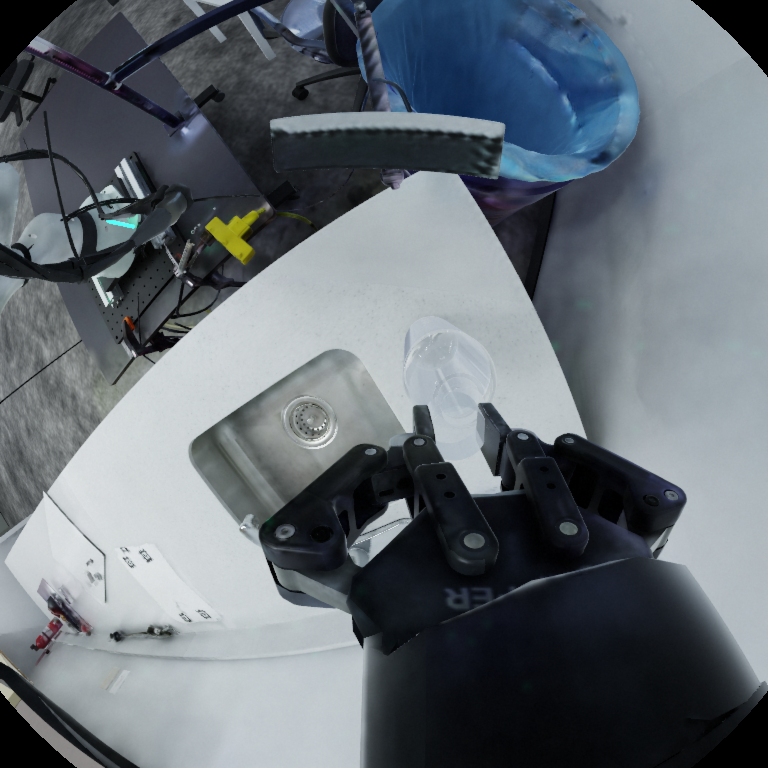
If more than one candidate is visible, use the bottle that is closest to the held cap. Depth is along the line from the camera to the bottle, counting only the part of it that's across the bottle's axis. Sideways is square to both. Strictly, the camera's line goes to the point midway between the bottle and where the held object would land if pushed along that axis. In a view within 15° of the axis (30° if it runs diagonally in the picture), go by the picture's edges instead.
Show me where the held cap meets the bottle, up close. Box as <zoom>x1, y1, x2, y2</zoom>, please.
<zoom>360, 300, 510, 450</zoom>
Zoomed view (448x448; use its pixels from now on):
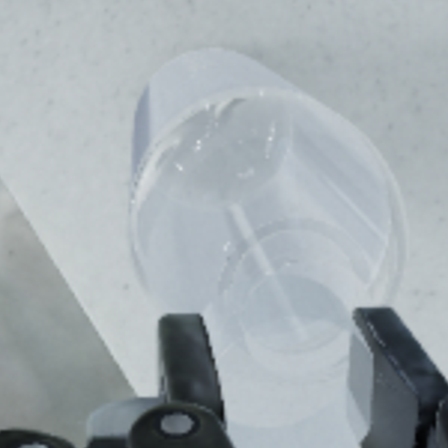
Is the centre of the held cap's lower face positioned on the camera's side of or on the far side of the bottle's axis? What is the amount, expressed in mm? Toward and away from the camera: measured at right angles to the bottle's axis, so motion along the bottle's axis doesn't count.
Camera's side, 5 mm
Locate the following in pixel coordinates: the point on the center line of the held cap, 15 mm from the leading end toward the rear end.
(288, 394)
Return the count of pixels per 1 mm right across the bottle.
4.8
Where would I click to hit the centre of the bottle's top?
(297, 296)
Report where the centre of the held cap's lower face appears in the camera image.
(273, 353)
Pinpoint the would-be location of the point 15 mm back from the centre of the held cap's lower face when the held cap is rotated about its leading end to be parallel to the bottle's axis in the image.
(284, 386)
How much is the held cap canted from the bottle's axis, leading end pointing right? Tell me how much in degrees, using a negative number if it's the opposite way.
0
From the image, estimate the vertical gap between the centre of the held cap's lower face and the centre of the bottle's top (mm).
37 mm
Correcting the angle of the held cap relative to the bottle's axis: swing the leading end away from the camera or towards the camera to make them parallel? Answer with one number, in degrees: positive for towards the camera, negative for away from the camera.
-6
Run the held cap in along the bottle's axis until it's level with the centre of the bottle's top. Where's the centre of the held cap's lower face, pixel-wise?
(251, 290)
